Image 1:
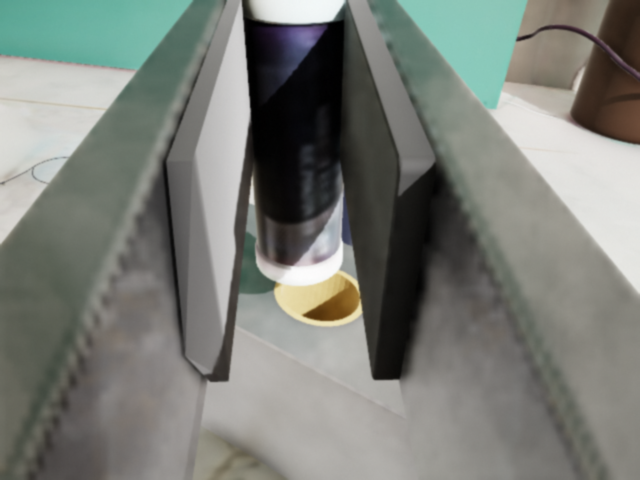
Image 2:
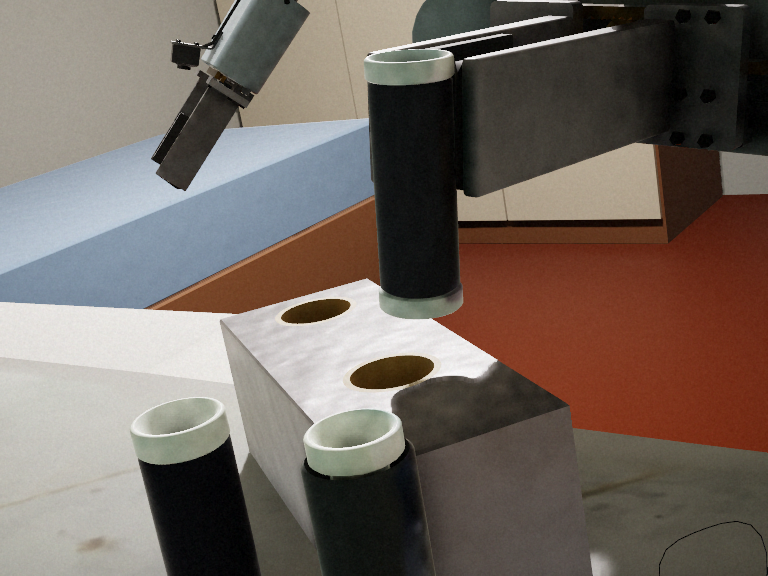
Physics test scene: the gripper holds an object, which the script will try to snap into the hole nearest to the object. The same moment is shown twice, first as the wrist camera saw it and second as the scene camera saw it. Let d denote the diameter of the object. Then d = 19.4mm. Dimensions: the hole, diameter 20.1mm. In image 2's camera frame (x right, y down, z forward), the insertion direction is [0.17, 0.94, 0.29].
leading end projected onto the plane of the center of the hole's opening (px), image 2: [431, 364]
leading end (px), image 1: [299, 258]
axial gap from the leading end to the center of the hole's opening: 15.0 mm
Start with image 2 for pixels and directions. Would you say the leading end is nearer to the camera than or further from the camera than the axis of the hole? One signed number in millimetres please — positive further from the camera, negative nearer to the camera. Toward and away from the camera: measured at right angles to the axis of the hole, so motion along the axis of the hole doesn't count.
0.2
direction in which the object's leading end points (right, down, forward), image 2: [0.06, 0.94, 0.34]
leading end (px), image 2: [421, 304]
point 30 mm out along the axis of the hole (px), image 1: [338, 190]
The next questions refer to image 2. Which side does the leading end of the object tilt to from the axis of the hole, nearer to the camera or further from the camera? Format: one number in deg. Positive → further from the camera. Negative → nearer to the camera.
3
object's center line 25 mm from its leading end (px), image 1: [298, 159]
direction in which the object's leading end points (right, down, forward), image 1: [-0.01, 0.80, 0.59]
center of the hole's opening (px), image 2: [391, 371]
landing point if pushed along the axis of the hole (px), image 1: [292, 308]
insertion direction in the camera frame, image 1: [-0.13, 0.82, 0.56]
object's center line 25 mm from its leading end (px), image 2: [415, 200]
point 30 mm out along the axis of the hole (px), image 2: [369, 250]
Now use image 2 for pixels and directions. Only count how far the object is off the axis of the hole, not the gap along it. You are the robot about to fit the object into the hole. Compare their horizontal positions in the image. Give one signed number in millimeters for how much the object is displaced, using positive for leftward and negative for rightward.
-9.5 mm
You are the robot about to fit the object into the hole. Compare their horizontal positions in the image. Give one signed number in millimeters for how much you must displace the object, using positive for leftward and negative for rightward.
+9.5 mm
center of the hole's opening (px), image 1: [320, 293]
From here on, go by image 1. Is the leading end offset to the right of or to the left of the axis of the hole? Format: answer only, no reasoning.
left
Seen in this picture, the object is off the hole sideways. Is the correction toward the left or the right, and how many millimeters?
Toward the right, 6.3 mm
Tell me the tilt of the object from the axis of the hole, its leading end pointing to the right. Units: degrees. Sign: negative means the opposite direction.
7
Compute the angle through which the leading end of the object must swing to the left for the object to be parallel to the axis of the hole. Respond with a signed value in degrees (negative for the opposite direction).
7
